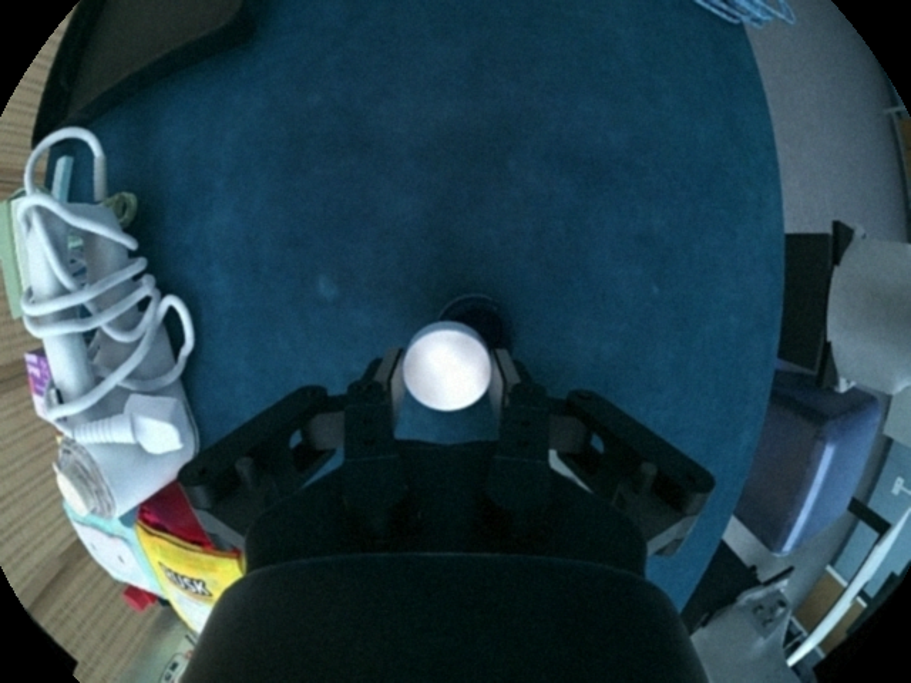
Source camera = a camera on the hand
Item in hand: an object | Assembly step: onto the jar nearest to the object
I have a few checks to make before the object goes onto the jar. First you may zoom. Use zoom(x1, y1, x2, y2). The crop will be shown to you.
zoom(340, 240, 580, 480)
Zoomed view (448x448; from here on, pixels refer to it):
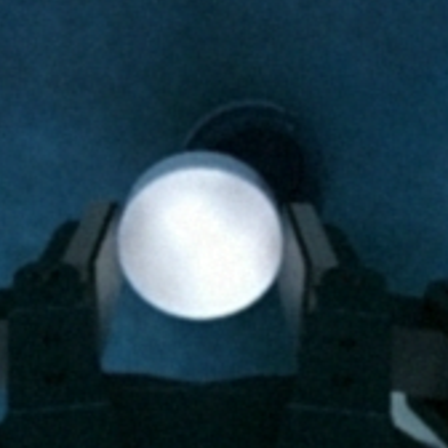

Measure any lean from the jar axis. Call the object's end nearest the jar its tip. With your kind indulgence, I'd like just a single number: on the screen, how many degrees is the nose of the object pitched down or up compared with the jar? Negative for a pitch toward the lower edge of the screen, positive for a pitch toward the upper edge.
+7°

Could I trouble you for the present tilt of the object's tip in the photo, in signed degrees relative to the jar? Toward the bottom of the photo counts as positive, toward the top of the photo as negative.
-7°

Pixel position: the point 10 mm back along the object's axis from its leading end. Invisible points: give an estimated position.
x=200, y=243

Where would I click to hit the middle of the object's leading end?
x=201, y=227

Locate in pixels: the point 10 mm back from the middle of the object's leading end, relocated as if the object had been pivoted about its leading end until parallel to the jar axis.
x=201, y=238

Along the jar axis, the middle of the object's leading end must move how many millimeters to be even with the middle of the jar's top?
Unclear from nearly end-on: roughly 0 to 17 mm. A look from the side would help.

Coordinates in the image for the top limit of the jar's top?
x=258, y=119

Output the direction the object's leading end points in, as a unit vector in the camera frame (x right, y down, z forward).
[-0.01, -0.33, 0.94]

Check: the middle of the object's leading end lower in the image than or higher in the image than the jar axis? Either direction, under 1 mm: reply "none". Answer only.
Lower

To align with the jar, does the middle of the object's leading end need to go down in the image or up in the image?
Up

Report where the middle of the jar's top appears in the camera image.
x=257, y=190

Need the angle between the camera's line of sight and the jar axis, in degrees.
13°

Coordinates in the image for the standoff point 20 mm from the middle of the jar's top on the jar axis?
x=265, y=208

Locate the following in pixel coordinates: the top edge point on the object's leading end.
x=200, y=151

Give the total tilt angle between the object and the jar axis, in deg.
7°
